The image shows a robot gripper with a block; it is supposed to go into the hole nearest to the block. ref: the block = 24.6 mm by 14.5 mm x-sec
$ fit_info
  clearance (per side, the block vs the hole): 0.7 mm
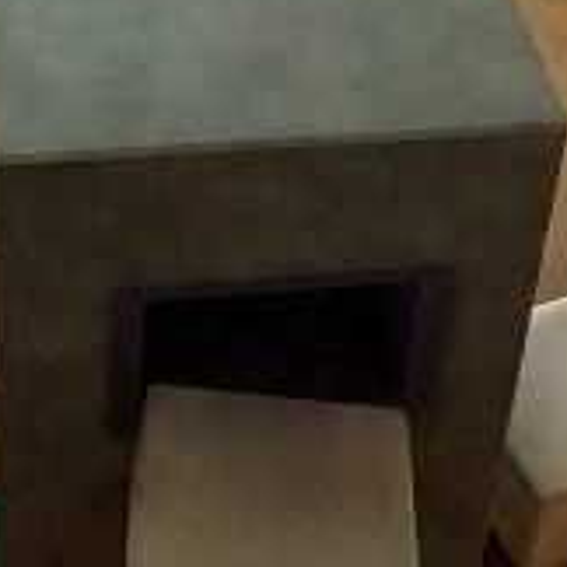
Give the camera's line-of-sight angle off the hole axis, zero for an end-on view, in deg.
50°
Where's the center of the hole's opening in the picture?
(278, 349)
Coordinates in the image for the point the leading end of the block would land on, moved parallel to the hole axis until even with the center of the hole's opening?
(261, 411)
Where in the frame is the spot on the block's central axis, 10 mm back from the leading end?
(267, 535)
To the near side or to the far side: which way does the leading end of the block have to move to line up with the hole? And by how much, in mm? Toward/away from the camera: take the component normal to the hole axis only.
near side, 8.2 mm
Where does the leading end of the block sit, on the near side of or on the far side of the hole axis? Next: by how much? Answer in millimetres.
far side, 8.2 mm
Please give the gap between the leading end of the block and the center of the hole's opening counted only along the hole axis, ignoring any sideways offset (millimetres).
3.6 mm
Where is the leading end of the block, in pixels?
(267, 442)
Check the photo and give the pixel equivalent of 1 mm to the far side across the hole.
7.1
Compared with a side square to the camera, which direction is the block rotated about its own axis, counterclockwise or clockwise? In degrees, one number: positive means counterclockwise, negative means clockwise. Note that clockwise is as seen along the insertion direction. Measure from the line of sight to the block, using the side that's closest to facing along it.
-9
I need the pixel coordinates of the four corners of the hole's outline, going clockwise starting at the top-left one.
(144, 301), (420, 280), (402, 395), (139, 417)
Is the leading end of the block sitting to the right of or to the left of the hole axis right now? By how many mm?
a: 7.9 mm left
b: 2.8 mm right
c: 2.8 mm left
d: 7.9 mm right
c
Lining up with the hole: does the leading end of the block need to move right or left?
right
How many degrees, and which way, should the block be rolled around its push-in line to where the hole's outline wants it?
5° counterclockwise.
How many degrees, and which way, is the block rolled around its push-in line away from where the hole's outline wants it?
5° clockwise.
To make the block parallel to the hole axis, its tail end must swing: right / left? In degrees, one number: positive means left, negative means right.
-9
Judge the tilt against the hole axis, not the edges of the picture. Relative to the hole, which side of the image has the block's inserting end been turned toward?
Right
